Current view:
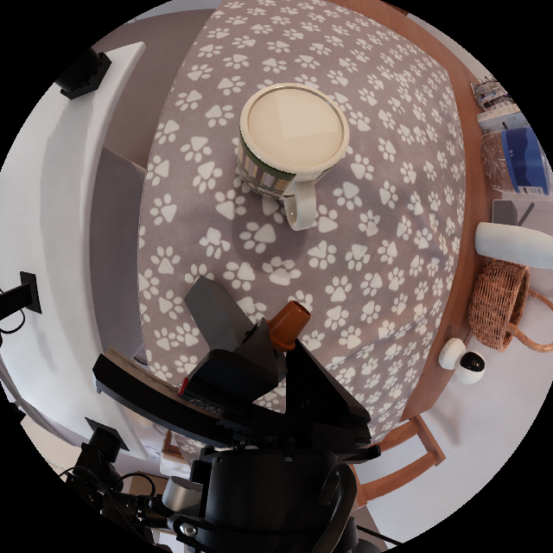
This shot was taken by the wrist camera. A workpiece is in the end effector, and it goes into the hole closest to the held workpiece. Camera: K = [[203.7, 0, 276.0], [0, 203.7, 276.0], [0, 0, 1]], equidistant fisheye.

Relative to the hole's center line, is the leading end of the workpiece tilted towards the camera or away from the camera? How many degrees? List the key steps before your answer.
If it were straight, the workpiece would be seen about 72° from end-on
It's seen about 67° from end-on
Its rear end leans 72 - 67 = 5° towards the camera, so its leading end points away from the camera
Final answer: away, 5 degrees

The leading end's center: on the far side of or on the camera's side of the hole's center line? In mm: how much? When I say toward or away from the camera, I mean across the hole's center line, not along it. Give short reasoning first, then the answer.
Leading end at (274, 339), hole at (262, 346)
Gap along the axis ≈ 8.5 mm
Pushed straight in, it lands at (266, 347)
Its miss has a component of 1.7 px away from the camera
Scale that way ≈ 0.47 px/mm
Offset = 1.7 / 0.47 = 3.6 mm
Final answer: far side, 3.6 mm

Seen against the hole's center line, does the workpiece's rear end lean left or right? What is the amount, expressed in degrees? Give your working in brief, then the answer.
Leading end at (274, 339)
30 mm back along its center line: (299, 310)
If it were straight, that would be at (300, 310)
The difference has a component of 1.0 px left
At about 1.38 px/mm, that's 1.0 / 1.38 = 0.7 mm
Its rear end leans asin(0.7 / 30) = 1° that way, so its leading end points right
Final answer: left, 1 degree
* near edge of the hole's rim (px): (256, 352)
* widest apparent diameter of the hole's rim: 43 px
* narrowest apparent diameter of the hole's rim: 16 px
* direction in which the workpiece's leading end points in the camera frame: [-0.61, 0.78, 0.16]
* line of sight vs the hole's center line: 69 degrees
